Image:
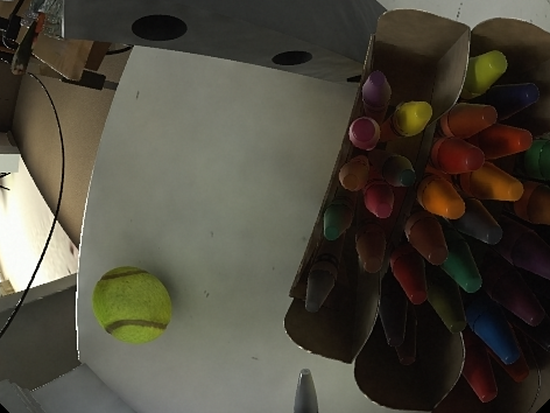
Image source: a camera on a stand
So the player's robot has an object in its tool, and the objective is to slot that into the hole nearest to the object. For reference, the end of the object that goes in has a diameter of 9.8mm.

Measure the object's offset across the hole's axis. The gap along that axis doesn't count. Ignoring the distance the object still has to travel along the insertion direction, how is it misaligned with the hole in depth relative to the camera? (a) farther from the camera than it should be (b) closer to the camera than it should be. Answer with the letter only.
b
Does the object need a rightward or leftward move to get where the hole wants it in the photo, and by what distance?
Rightward, 2.2 mm
